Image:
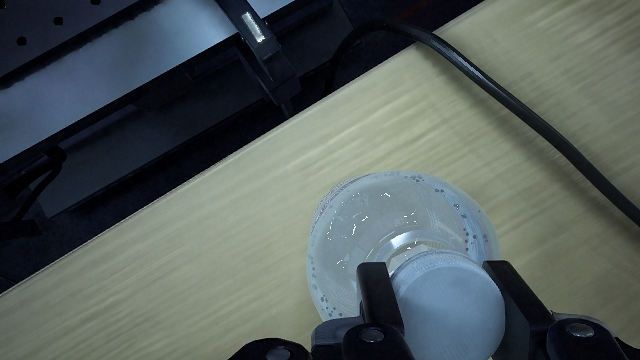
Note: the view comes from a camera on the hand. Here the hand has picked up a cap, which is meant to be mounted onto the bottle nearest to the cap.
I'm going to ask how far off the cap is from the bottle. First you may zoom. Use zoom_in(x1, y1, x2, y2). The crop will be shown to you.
zoom_in(320, 140, 540, 360)
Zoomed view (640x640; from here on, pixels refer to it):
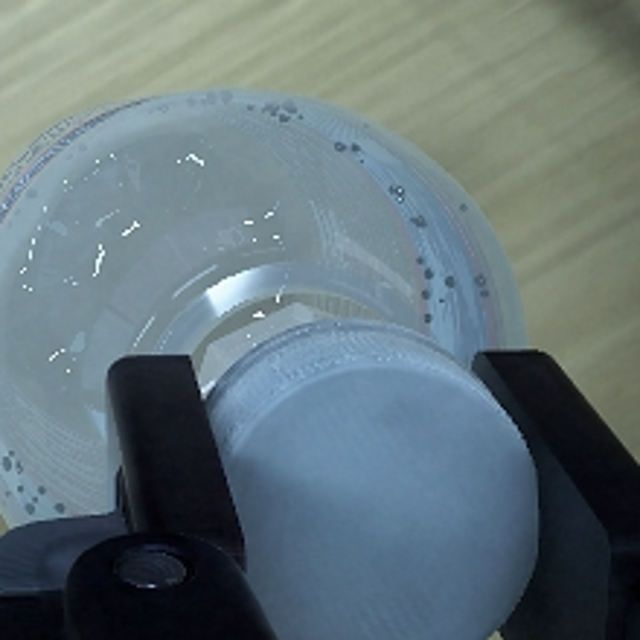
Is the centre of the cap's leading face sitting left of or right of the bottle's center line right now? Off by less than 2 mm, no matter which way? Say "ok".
ok
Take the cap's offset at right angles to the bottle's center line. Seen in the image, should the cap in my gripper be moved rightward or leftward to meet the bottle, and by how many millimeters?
Leftward, 1.5 mm
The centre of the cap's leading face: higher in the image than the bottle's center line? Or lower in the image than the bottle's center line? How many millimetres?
Lower, 2.5 mm
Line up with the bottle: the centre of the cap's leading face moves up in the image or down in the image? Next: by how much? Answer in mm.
Up, 2.5 mm
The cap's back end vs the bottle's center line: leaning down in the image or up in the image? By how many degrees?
Down, 4 degrees
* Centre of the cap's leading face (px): (345, 481)
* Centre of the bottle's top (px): (320, 444)
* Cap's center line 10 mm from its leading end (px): (370, 515)
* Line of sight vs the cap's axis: 19 degrees
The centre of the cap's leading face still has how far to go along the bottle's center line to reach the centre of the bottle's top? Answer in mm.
Hard to tell when looking along the axis: about 0 to 14 mm. A side view would settle it.
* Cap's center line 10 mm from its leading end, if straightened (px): (370, 506)
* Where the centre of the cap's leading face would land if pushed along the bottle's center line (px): (337, 473)
